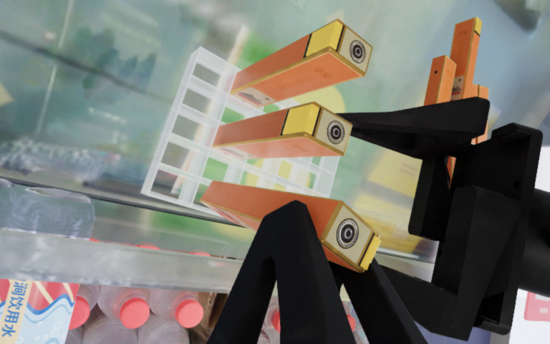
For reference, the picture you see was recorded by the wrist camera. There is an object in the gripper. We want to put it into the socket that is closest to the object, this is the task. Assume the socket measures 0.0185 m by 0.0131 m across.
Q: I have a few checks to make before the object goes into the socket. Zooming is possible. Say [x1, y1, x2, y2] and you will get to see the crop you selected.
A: [150, 120, 280, 250]
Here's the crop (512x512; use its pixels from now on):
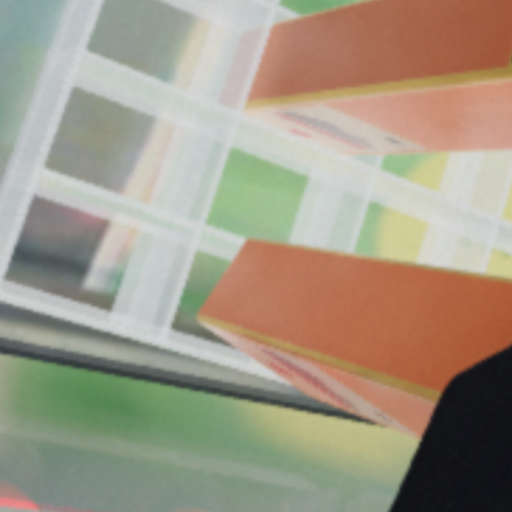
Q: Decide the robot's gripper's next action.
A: Roll the object 16 degrees counterclockwise, as seen from its tail end. Then guide it straight in.
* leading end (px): (279, 316)
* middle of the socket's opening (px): (256, 308)
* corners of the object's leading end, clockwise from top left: (247, 233), (360, 315), (309, 397), (191, 318)
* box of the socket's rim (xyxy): [166, 232, 339, 381]
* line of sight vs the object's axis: 24 degrees
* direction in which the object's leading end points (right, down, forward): [-0.53, -0.04, 0.84]
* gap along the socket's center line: 6.7 mm
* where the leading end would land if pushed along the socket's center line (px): (256, 311)
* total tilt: 1 degree
